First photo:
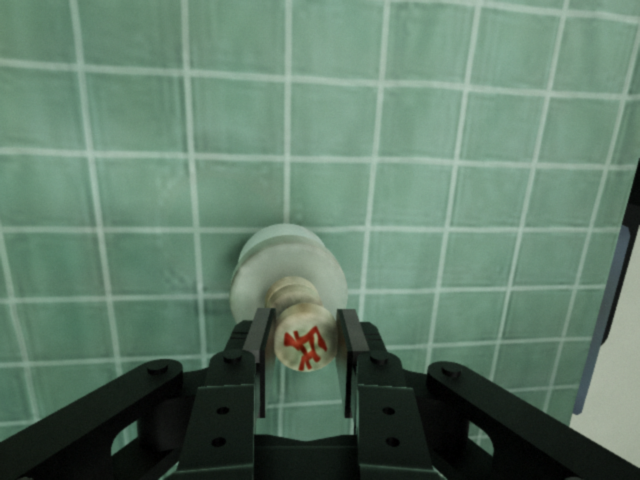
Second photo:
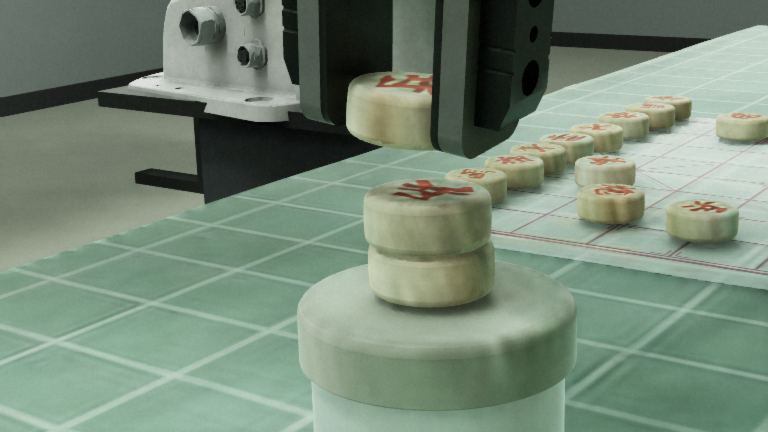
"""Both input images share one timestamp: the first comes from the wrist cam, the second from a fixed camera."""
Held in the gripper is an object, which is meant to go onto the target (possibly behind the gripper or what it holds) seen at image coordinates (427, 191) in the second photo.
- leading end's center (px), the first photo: (306, 330)
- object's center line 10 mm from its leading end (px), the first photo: (305, 344)
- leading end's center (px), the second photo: (410, 134)
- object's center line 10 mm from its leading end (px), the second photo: (414, 84)
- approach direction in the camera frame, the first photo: [-0.15, -0.30, 0.94]
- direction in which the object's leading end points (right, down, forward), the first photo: [-0.03, -0.30, 0.95]
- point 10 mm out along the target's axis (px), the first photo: (298, 332)

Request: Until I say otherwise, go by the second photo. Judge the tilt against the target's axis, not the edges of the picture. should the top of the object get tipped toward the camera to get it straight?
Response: no

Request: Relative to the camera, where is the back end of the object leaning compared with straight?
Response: Toward the camera
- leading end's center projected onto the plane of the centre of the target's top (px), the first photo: (302, 316)

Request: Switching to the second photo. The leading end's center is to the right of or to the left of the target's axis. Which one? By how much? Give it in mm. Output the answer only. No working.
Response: left, 3.1 mm

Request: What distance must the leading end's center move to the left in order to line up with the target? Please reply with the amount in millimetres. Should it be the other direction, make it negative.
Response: -3.1

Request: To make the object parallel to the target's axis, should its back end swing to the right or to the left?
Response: left

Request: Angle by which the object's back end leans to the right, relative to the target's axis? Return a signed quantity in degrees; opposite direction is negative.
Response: 5.8

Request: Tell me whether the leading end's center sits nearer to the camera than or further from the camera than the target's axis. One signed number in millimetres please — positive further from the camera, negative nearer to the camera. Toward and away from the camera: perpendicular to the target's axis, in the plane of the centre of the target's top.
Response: 0.1
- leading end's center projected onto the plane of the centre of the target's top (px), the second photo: (411, 191)
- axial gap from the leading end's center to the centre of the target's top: 11.3 mm
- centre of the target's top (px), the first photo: (296, 320)
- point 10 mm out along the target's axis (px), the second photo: (426, 141)
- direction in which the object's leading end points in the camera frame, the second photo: [-0.07, 0.94, 0.32]
